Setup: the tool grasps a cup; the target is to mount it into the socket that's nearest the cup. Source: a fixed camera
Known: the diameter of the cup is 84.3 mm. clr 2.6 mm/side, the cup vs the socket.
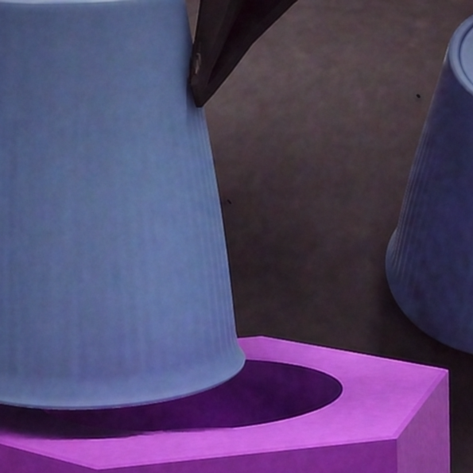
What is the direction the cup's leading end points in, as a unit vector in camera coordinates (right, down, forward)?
[0.02, 0.97, 0.24]
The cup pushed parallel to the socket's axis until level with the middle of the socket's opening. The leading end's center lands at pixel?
[101, 402]
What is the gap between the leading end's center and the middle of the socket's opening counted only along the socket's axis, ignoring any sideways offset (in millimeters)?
10.3
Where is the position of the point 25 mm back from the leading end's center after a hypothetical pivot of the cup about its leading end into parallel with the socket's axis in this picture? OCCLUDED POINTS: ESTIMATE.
[95, 282]
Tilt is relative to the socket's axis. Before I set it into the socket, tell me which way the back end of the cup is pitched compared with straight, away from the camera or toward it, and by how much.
Toward the camera by 3°
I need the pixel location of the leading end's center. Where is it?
[99, 367]
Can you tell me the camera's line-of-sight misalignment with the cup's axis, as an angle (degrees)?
74
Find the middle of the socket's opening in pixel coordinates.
[191, 392]
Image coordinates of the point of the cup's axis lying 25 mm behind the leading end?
[95, 283]
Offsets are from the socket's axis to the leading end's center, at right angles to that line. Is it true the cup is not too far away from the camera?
Yes
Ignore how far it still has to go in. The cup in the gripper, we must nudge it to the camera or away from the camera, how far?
Away from the camera, 6.7 mm.
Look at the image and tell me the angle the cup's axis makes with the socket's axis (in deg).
3
